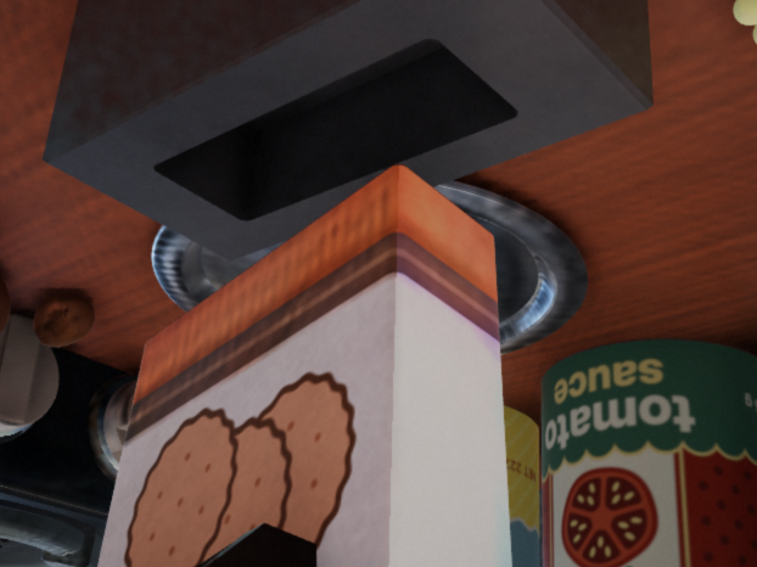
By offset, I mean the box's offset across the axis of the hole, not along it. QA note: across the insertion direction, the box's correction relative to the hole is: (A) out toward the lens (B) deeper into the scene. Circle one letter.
A
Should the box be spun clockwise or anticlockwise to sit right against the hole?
clockwise
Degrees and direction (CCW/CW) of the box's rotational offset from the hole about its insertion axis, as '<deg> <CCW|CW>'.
6 CCW
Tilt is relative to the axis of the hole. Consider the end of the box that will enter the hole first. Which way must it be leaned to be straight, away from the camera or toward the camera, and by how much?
Toward the camera, 15°
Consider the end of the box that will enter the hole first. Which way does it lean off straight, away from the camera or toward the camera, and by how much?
Away from the camera, 15°
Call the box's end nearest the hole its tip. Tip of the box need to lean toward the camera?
Yes
